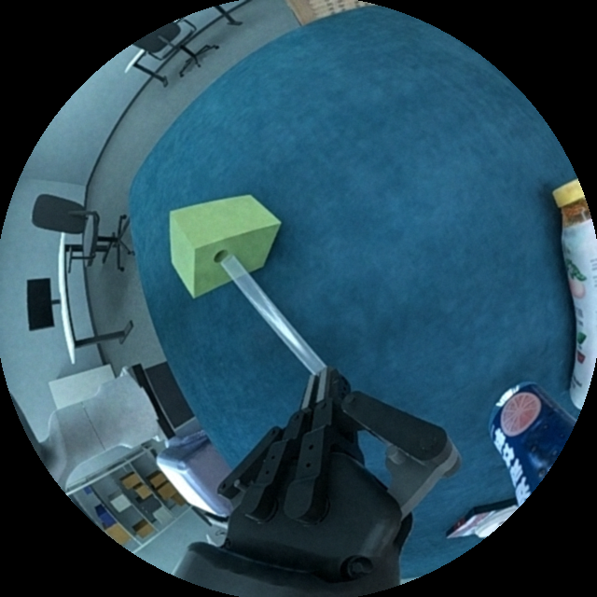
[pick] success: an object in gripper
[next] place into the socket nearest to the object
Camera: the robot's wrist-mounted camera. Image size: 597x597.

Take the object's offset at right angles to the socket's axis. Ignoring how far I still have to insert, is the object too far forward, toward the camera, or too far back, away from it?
It's too far back.
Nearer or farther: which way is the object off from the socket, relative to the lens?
Farther
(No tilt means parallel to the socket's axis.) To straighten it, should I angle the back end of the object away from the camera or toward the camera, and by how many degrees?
Toward the camera, 13.6 degrees
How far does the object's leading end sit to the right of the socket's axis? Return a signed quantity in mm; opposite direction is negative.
2.0
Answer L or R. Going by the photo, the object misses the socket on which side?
R
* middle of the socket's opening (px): [221, 256]
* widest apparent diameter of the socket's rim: 17 px
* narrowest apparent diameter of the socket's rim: 9 px
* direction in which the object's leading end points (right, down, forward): [-0.64, -0.77, -0.03]
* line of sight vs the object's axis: 71.3°
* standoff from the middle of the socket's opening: 3.1 mm
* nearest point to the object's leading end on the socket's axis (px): [223, 259]
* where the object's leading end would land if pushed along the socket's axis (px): [224, 256]
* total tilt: 13.6°
